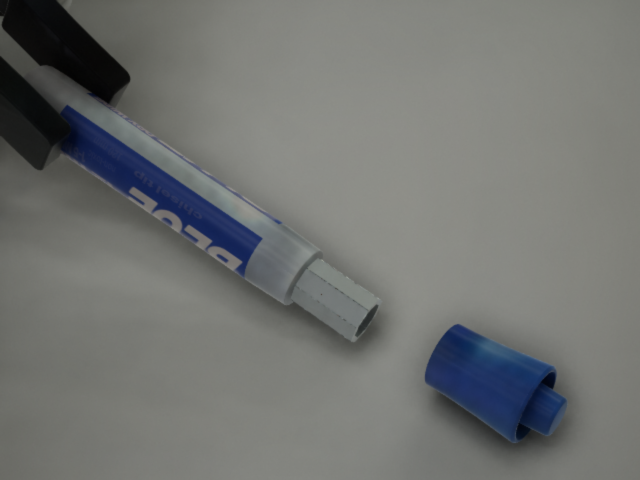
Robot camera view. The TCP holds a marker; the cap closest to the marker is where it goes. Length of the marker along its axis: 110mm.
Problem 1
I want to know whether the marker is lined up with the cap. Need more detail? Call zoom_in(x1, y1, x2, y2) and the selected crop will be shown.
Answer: zoom_in(230, 190, 520, 480)
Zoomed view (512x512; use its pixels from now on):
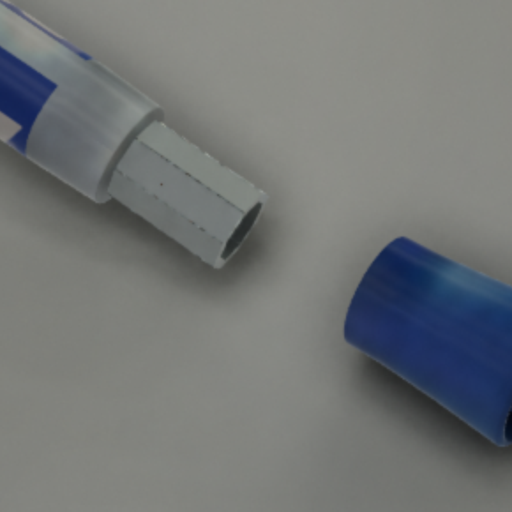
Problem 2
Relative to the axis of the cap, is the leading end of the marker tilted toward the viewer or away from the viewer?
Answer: Away
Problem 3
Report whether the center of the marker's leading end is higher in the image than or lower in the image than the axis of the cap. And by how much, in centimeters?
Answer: Lower, 0.20 cm
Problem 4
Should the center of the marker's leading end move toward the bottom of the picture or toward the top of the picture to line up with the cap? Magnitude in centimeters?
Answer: Up, 0.20 cm
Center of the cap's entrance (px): (377, 290)
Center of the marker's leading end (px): (241, 231)
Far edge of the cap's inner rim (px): (392, 299)
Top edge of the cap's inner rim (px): (404, 242)
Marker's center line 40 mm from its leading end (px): (12, 74)
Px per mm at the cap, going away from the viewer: 2.5
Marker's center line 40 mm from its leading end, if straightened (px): (23, 108)
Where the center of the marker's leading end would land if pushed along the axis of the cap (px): (371, 304)
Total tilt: 14.0°
